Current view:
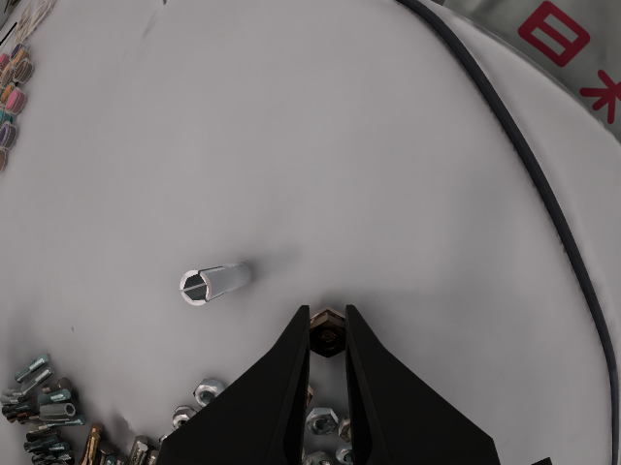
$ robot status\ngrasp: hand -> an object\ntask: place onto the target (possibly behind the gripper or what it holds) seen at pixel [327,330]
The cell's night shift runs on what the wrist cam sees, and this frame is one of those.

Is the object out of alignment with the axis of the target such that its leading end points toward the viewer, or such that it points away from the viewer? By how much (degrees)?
Toward, 7°
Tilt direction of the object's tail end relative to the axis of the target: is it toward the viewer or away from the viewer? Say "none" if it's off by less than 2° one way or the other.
Away
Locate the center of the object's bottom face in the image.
(327, 332)
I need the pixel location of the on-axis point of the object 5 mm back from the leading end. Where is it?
(327, 337)
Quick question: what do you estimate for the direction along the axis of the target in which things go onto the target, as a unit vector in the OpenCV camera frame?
[0.05, 0.04, 1.00]
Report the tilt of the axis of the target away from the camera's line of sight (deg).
17°
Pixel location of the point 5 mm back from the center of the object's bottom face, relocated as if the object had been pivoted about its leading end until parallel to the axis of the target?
(327, 336)
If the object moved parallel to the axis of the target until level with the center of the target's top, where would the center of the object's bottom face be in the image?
(327, 331)
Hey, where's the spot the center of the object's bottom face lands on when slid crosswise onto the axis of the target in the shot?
(327, 331)
